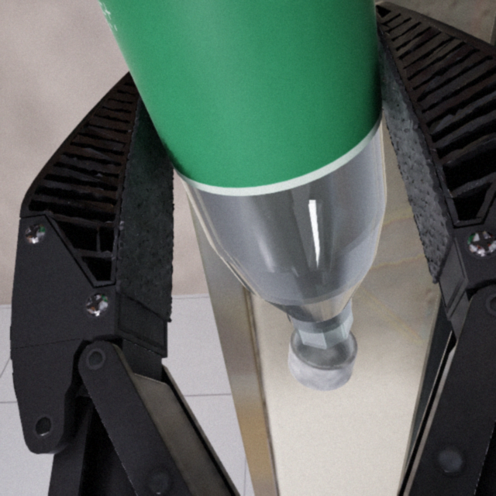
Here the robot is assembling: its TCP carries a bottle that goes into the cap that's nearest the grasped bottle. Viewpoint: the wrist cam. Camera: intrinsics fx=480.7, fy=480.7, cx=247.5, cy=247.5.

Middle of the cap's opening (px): (323, 342)
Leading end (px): (323, 323)
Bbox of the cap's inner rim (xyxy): [294, 320, 353, 366]
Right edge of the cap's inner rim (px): (353, 348)
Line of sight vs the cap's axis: 40°
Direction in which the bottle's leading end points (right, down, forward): [0.25, 0.68, 0.69]
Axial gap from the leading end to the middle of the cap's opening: 1.64 cm
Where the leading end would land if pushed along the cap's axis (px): (319, 349)
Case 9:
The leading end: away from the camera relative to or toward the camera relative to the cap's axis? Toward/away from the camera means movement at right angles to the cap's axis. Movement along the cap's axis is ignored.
Toward
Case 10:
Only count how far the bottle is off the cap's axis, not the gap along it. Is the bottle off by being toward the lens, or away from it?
Toward the lens, 4.4 mm.
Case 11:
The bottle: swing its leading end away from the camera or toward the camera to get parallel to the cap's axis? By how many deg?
Toward, 9°
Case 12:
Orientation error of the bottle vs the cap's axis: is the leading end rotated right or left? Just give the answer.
Right
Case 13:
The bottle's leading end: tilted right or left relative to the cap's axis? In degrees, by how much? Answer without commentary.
Right, 13°
